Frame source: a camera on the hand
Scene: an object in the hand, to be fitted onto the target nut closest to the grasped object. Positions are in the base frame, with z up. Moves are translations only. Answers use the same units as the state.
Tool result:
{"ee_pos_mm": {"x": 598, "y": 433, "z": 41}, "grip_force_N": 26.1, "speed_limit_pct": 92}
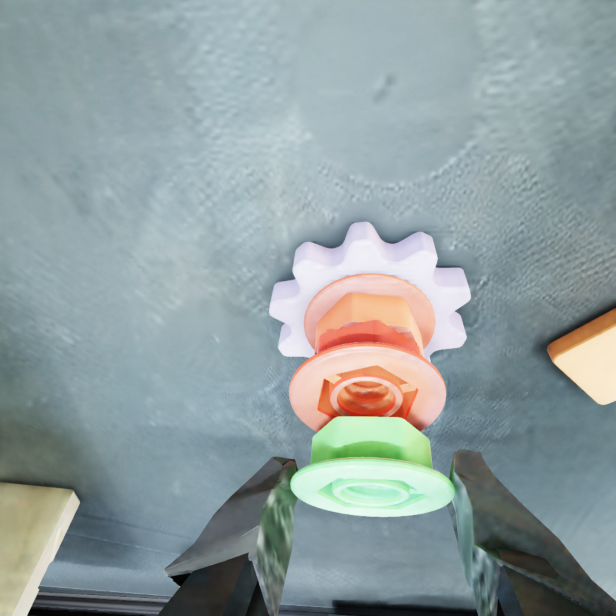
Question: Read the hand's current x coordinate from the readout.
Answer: 598

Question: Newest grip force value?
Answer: 26.1 N

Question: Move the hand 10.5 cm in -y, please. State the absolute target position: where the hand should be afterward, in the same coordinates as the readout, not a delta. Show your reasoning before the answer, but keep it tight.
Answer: Now at {"x": 598, "y": 433, "z": 41}
Move by {"x": 0, "y": -105, "z": 0}
x: 598 + 0 = 598
y: 433 - 105 = 328
z: 41 + 0 = 41
Answer: {"x": 598, "y": 328, "z": 41}
